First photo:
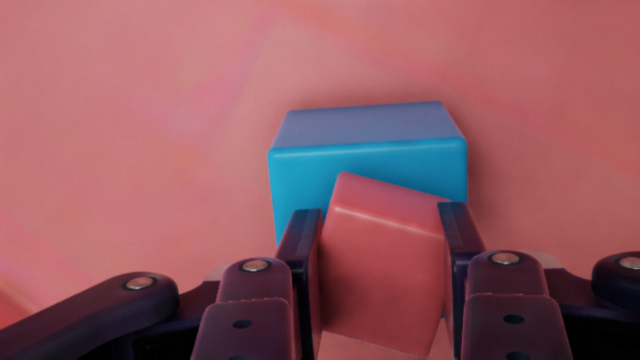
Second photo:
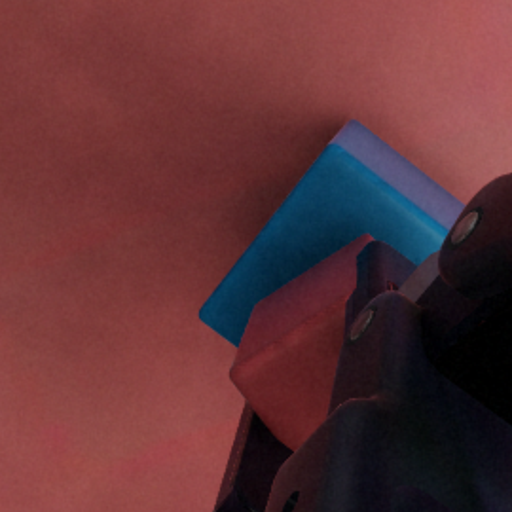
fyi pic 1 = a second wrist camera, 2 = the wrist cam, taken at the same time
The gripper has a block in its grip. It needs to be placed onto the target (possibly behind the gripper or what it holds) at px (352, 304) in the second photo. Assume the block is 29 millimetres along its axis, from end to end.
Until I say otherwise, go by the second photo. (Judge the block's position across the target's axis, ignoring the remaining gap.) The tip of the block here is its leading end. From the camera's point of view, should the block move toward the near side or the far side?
Toward the near side.
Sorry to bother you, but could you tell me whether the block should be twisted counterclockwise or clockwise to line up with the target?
Counterclockwise
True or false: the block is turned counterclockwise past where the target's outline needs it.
False
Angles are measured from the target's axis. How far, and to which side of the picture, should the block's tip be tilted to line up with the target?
4.8° to the right
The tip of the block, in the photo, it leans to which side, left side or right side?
left
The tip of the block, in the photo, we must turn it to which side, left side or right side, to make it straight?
right
